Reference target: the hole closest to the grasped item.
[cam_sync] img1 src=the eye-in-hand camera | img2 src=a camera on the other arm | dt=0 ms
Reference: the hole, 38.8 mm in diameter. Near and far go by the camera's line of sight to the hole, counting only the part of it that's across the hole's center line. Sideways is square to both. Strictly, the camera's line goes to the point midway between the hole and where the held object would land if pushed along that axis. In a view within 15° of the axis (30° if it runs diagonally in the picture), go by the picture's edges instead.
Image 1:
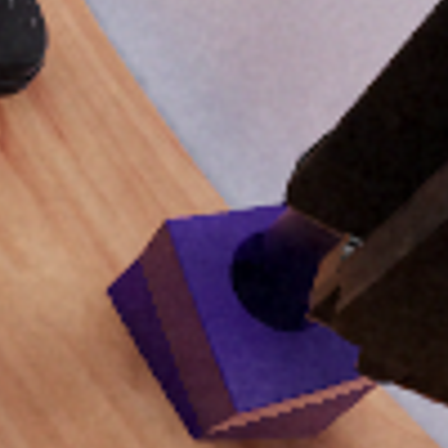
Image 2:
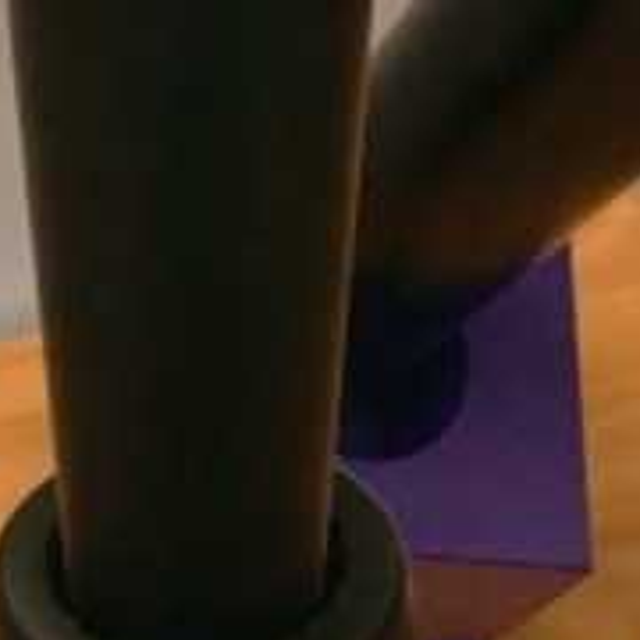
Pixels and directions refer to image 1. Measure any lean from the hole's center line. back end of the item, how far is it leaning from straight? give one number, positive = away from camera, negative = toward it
-7°
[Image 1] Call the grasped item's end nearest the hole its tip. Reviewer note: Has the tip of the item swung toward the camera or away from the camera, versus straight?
The tip has swung 7° away from the camera.
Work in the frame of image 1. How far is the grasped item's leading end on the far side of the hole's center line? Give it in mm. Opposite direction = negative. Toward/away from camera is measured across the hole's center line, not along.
9.0
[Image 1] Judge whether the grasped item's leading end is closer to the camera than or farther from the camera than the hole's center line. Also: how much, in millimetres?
farther, 9.0 mm
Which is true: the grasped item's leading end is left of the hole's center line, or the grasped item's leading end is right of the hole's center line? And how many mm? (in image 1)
right, 0.2 mm
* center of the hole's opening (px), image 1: (283, 280)
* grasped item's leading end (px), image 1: (309, 257)
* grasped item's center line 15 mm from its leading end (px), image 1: (325, 246)
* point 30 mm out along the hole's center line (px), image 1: (319, 248)
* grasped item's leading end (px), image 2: (358, 259)
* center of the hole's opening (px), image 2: (359, 345)
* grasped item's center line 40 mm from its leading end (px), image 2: (514, 99)
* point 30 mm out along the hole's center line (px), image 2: (448, 225)
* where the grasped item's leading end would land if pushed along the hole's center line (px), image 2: (336, 293)
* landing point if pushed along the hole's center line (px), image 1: (299, 266)
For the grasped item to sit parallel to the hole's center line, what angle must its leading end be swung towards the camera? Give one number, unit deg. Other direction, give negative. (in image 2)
1
